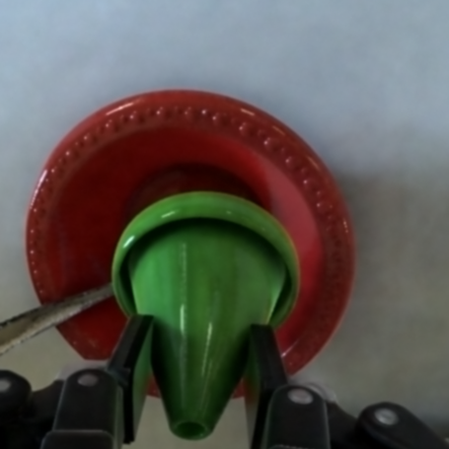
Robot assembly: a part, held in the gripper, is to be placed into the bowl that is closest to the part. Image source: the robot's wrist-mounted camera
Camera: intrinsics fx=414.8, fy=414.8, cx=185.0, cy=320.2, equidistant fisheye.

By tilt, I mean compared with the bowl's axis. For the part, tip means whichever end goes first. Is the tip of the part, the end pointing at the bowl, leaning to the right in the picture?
No

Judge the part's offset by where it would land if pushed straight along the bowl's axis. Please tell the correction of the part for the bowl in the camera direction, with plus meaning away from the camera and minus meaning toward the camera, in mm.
+13.0 mm

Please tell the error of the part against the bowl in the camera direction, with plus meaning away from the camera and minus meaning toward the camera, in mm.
-13.0 mm

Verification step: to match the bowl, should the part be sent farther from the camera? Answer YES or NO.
YES

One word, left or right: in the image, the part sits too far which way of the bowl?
right

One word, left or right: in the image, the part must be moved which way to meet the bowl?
left

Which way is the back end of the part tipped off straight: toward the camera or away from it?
The back end is tipped away from the camera.

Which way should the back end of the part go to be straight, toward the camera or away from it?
Toward the camera, by 10°.
